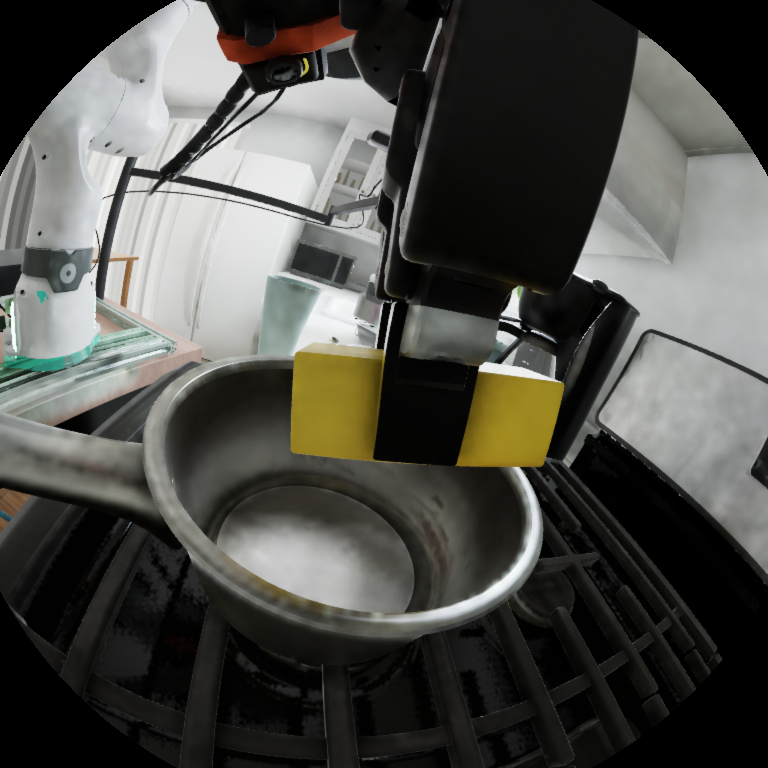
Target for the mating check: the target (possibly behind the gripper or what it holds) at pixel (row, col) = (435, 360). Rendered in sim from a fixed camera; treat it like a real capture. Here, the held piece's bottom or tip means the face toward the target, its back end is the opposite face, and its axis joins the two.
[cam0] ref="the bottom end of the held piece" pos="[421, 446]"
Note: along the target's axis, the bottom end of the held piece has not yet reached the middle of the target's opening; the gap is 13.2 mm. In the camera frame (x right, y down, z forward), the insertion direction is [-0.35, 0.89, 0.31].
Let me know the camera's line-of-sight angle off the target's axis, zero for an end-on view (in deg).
61°

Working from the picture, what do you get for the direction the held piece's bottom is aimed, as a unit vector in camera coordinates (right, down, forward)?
[-0.12, 0.97, 0.21]

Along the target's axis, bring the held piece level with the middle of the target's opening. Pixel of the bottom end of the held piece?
[405, 477]

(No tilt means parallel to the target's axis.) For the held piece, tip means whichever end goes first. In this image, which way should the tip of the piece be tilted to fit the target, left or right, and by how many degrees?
Left, 14 degrees

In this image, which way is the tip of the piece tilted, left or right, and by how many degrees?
Right, 14 degrees

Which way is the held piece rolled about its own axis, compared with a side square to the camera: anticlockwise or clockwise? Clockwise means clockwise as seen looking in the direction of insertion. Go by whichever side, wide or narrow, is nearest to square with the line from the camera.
anticlockwise

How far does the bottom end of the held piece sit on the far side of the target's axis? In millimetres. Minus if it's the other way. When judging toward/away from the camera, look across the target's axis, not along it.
-15

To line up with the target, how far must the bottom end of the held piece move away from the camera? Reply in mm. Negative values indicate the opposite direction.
15

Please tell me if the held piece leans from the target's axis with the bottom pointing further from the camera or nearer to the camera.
nearer

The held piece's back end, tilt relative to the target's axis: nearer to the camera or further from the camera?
further
